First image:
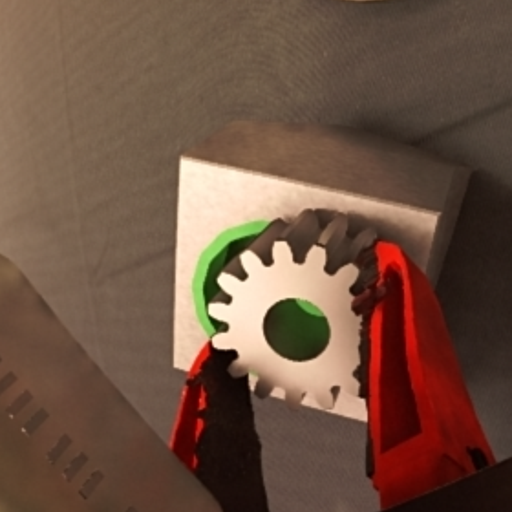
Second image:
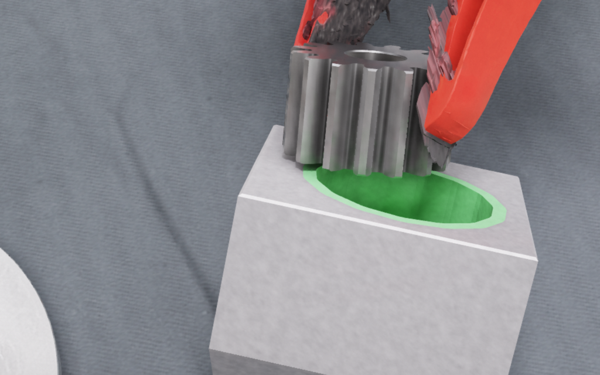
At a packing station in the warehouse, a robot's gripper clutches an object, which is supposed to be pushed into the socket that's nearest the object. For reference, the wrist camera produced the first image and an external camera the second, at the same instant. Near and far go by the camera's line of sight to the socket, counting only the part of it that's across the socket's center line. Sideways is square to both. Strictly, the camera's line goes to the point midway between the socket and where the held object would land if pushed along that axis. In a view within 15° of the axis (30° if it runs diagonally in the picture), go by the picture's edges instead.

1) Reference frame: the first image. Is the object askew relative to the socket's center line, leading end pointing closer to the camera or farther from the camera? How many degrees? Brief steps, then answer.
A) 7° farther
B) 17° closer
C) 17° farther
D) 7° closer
If it were straight, the object would be seen about 32° from end-on
It's seen about 25° from end-on
Its rear end leans 32 - 25 = 7° closer to the camera, so its leading end points farther from the camera
So: A

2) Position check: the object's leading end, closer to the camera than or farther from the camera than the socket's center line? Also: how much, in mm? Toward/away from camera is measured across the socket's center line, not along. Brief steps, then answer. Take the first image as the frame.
The first image: leading end at (320, 288), socket at (277, 307)
The second image: leading end at (365, 156), socket at (404, 190)
Let g be the gap along the axis, d the offset away from the first image's camera, and s the offset to the right in the first image
s ≈ 6.9 mm
In the first image it looks -10.1 mm out along the axis: 0.57 g + 0.82 d - 0.03 s = -10.1
In the second image it looks 6.1 mm out along the axis: 0.96 g - 0.09 d + 0.26 s = 6.1
Solving: g = 3.1 mm, d = -14.3 mm
So: closer, 14.3 mm

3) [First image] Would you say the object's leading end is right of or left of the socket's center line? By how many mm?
right, 6.9 mm
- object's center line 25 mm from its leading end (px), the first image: (296, 329)
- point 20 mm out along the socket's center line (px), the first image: (252, 346)
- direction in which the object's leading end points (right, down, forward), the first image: [0.22, -0.32, 0.92]
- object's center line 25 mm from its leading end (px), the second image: (375, 58)
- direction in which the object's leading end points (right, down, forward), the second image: [-0.09, 0.96, 0.25]
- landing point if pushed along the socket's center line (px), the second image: (362, 168)
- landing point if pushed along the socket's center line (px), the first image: (324, 283)
